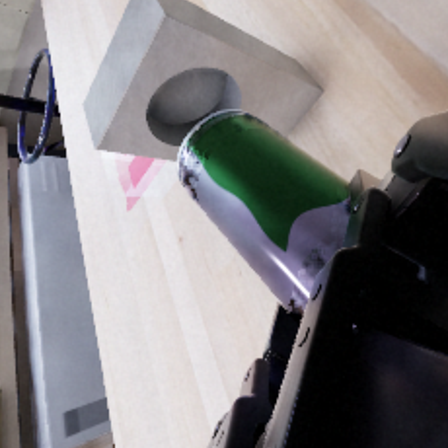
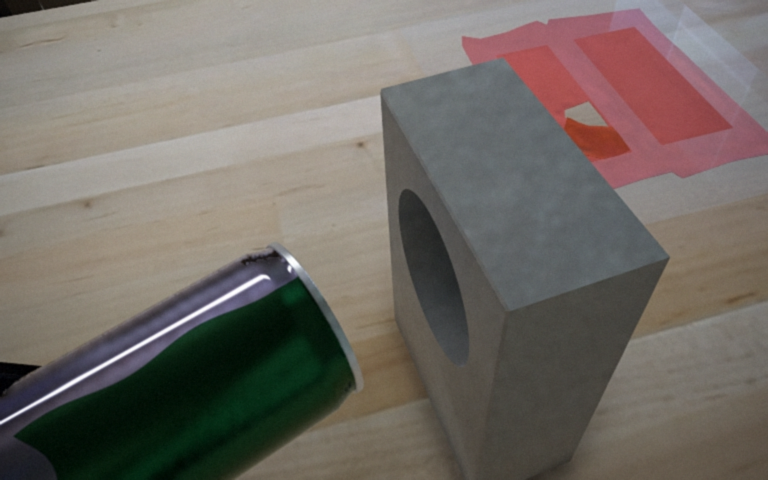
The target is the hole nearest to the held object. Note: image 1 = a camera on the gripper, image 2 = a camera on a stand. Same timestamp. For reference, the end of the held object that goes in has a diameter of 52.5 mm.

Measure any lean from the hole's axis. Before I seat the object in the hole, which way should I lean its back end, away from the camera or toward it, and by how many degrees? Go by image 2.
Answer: Away from the camera, by 7.3 degrees.
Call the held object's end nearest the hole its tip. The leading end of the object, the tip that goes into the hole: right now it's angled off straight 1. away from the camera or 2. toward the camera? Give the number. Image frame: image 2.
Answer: 1
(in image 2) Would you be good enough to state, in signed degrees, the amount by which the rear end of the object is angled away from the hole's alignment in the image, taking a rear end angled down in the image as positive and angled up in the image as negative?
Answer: +13.8°
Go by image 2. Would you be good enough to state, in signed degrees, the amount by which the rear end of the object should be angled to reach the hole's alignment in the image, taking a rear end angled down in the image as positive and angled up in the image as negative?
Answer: -13.8°
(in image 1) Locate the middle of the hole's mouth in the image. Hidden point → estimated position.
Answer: [196, 110]
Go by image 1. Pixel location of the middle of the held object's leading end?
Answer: [221, 154]
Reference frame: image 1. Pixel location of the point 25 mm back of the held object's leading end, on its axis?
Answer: [249, 179]
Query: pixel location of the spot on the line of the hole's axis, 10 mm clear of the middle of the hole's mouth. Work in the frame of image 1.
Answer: [202, 121]
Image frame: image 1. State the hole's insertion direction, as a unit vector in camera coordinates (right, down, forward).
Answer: [-0.45, -0.71, 0.54]
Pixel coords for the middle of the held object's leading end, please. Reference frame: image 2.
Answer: [316, 316]
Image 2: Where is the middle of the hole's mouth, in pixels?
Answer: [430, 277]
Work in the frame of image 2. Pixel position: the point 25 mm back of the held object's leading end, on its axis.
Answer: [241, 362]
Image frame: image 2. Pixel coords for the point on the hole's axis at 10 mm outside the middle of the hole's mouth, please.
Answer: [400, 287]
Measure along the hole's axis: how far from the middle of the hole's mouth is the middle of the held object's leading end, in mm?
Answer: 36.5 mm
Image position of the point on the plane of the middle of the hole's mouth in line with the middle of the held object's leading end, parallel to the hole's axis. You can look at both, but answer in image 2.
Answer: [431, 279]
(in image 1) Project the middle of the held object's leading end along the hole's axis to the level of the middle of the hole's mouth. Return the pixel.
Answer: [197, 110]
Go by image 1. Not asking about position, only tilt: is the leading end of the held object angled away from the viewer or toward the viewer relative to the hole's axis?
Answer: Away
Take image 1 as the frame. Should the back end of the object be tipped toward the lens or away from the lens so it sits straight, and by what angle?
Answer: Away from the lens, 8.2°
